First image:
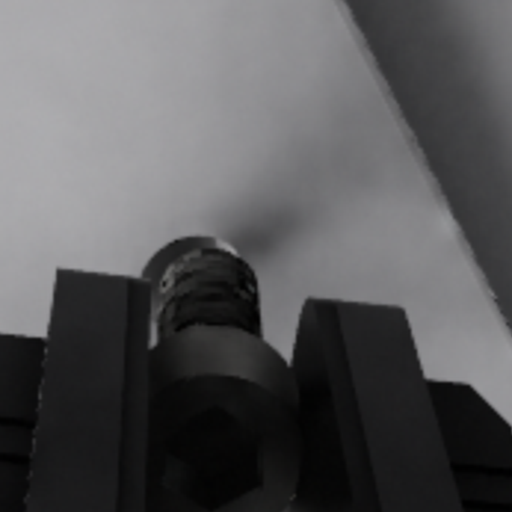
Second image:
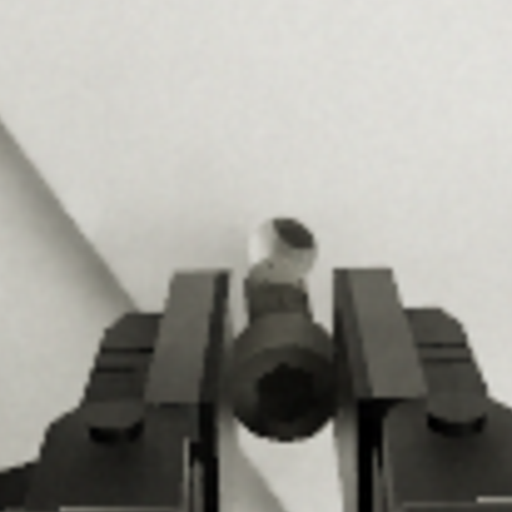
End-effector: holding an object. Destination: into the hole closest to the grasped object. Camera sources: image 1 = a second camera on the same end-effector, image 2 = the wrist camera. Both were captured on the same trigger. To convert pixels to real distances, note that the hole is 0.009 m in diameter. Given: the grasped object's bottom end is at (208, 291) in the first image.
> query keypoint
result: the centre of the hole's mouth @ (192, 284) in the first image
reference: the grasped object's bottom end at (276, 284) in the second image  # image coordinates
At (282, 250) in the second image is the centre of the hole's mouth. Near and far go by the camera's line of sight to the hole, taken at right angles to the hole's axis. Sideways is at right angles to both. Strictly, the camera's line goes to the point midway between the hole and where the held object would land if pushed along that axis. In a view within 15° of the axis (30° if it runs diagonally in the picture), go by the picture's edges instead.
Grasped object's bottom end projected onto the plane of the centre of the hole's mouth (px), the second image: (286, 269)
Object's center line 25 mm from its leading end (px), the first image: (212, 437)
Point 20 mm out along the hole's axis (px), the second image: (246, 301)
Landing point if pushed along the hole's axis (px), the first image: (191, 255)

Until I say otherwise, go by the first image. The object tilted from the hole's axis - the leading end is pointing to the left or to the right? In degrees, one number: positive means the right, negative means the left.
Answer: 9

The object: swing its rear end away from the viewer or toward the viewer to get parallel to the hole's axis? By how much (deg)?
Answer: Away, 13°

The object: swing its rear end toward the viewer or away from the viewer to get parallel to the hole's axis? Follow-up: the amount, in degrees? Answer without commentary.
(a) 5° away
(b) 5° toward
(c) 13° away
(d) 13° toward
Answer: c

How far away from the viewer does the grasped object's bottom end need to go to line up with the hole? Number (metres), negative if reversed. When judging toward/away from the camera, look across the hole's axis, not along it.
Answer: 0.0026
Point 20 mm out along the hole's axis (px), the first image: (254, 418)

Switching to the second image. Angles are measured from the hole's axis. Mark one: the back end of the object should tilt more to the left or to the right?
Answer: left

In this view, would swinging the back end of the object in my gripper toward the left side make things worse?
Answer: No

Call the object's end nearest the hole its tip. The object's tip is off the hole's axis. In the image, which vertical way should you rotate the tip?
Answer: Down

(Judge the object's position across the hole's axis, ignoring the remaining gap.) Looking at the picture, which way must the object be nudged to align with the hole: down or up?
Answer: Up

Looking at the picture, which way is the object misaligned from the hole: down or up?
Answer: Down
